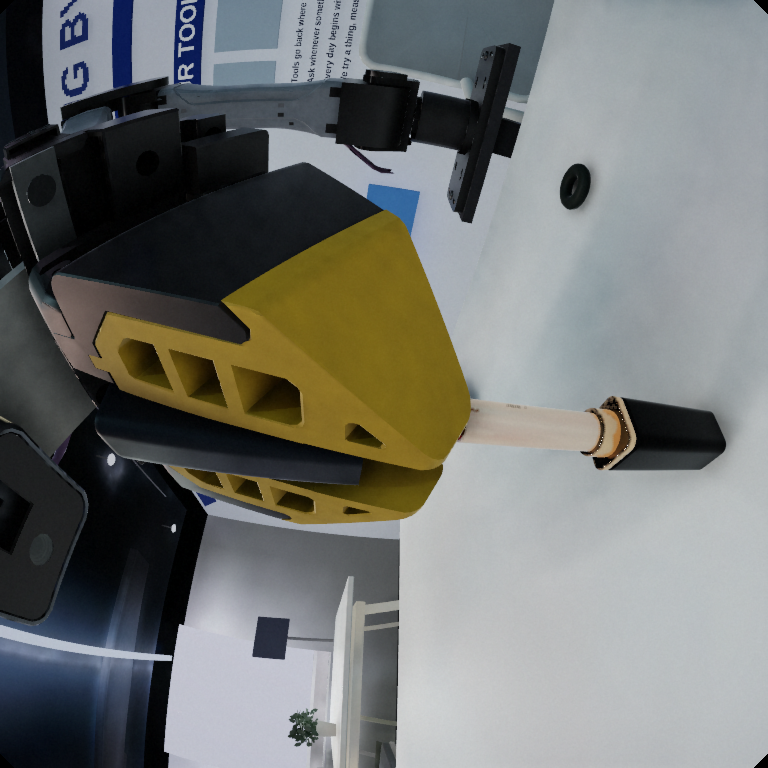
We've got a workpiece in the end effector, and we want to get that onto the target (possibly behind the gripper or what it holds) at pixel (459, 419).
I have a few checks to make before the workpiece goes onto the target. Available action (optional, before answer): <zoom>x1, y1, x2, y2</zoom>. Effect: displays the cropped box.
<zoom>170, 200, 590, 620</zoom>
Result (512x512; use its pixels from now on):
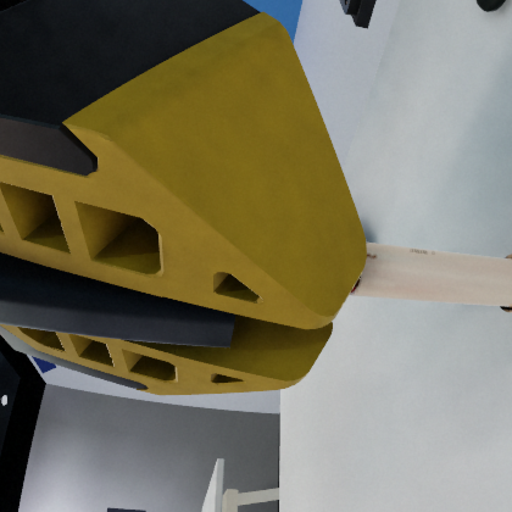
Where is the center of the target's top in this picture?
(352, 268)
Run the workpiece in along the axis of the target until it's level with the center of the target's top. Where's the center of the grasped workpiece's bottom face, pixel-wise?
(353, 303)
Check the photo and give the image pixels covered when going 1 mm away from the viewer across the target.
1.8
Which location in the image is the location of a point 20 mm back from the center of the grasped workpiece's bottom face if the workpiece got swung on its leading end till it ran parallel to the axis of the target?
(106, 275)
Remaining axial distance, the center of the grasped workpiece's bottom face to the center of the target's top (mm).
19 mm
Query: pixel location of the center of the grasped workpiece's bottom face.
(233, 291)
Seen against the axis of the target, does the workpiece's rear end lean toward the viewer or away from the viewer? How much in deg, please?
0°
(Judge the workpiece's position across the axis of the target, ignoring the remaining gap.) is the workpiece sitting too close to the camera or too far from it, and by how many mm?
too close to the camera, 3 mm
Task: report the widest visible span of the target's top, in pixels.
55
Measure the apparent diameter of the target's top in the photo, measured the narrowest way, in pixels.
16
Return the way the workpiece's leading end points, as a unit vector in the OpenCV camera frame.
[0.99, 0.08, 0.11]
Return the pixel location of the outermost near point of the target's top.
(361, 267)
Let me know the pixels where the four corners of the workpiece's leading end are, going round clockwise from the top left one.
(238, 224), (236, 314), (228, 353), (231, 274)
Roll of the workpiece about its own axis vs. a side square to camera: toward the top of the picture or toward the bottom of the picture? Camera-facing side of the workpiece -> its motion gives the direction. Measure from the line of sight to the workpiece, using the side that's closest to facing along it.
Up
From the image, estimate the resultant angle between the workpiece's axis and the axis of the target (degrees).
3
